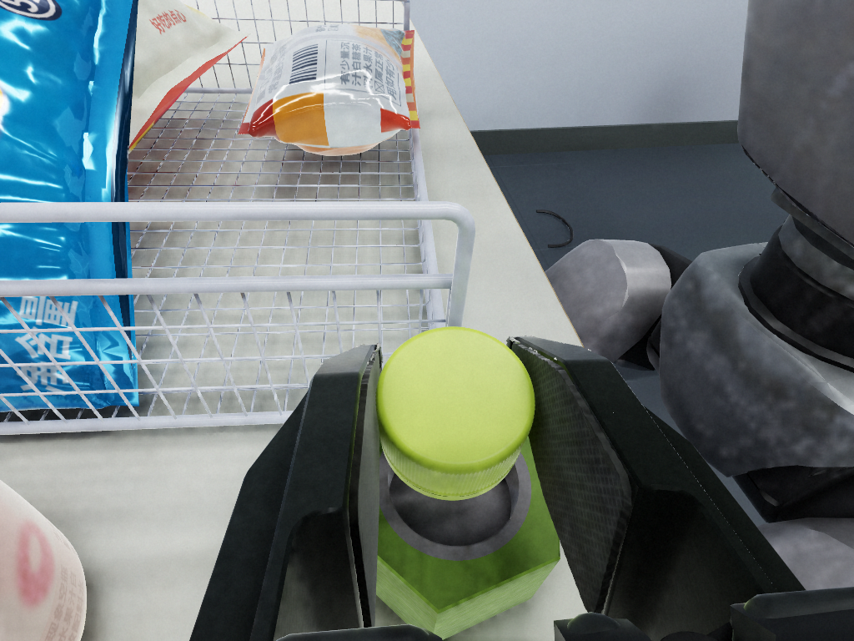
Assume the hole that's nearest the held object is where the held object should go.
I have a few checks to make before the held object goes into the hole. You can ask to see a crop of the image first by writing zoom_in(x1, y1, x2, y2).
zoom_in(330, 330, 600, 600)
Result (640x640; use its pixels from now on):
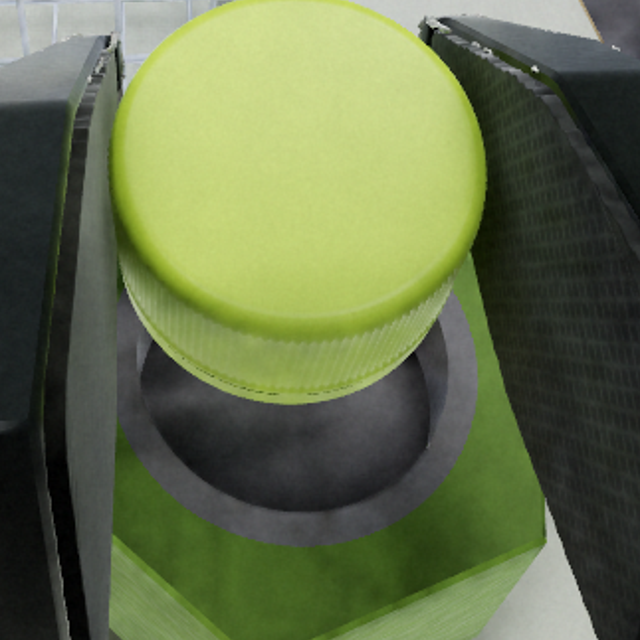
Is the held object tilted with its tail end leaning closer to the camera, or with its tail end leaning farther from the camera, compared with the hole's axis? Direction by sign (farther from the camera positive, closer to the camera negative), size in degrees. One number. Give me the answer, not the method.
-10
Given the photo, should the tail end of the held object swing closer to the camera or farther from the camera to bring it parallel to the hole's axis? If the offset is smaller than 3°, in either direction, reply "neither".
Farther
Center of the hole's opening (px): [292, 350]
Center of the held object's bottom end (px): [284, 233]
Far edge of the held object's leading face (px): [310, 89]
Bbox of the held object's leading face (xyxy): [118, 87, 450, 405]
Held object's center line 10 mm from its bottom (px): [291, 188]
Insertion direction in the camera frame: [-0.04, 0.69, 0.72]
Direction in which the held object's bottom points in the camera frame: [-0.02, 0.56, 0.83]
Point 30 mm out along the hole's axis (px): [323, 185]
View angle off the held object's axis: 21°
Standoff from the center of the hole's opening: 21.3 mm
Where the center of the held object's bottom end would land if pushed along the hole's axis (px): [268, 343]
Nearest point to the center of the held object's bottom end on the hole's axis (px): [313, 240]
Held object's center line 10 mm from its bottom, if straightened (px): [294, 169]
